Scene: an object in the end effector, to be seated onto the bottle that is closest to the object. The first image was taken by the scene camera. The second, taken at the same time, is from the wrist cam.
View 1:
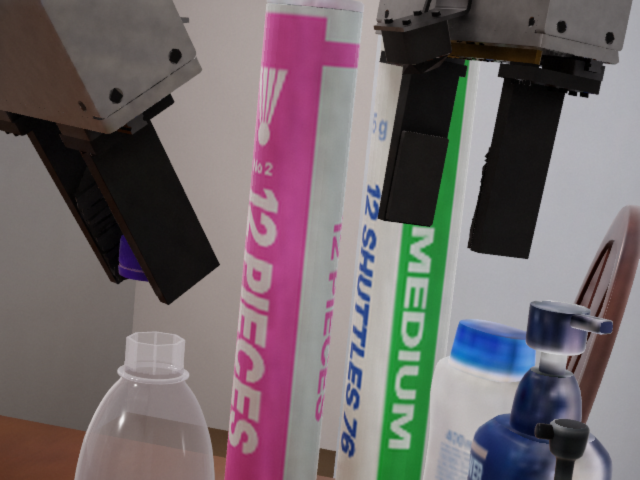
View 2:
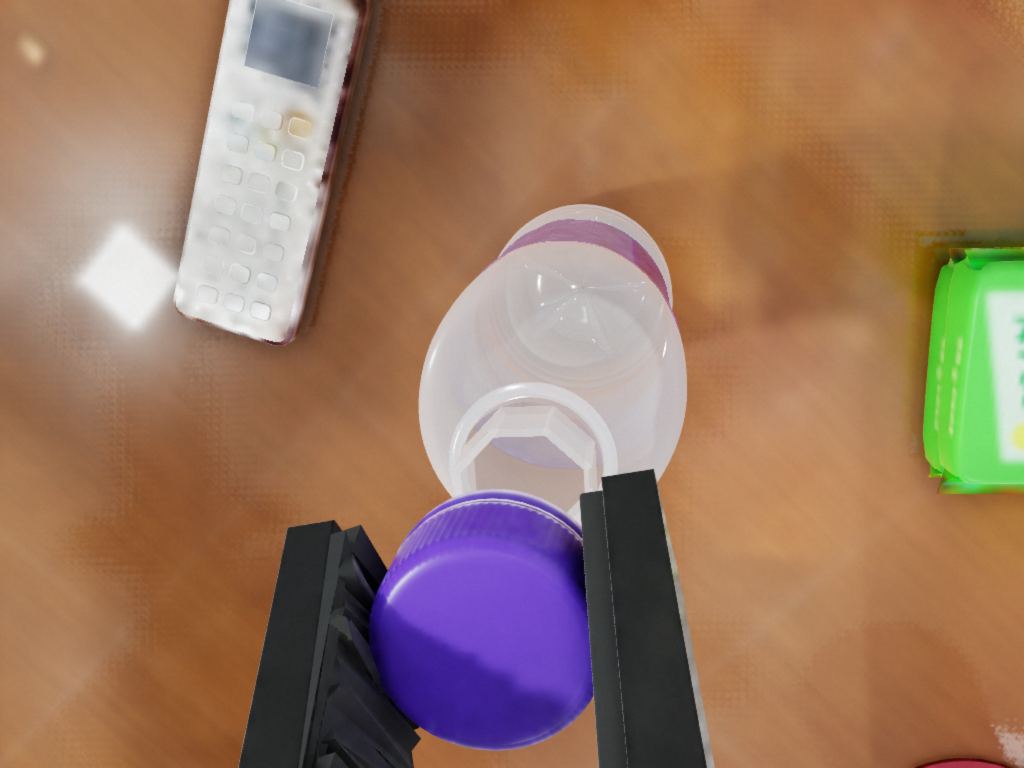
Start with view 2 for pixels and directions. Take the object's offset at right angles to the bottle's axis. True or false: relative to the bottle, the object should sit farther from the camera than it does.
False

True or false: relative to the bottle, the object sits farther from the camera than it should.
True

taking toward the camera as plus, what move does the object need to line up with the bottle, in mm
+2.8 mm
